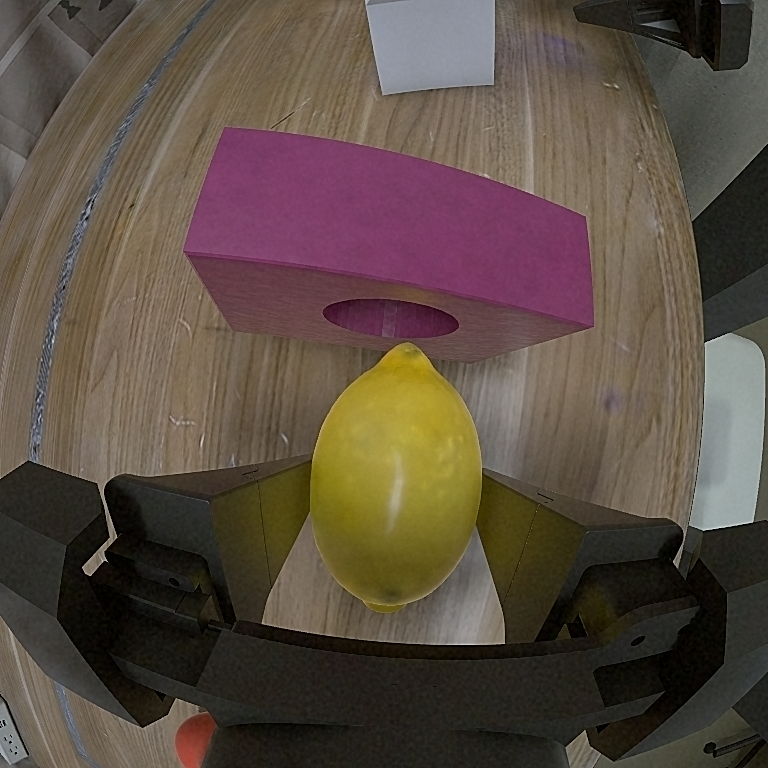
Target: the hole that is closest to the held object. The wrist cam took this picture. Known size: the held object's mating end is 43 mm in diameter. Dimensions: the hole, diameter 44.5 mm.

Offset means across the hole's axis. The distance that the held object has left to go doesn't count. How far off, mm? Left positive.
-6 mm
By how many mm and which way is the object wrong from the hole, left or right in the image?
6 mm right
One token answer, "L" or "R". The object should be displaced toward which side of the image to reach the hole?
L
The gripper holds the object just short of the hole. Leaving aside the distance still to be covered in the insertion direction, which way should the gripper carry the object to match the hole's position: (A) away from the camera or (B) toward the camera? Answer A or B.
B
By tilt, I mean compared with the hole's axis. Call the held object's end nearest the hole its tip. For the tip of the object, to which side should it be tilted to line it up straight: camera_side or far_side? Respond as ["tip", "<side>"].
["tip", "far_side"]
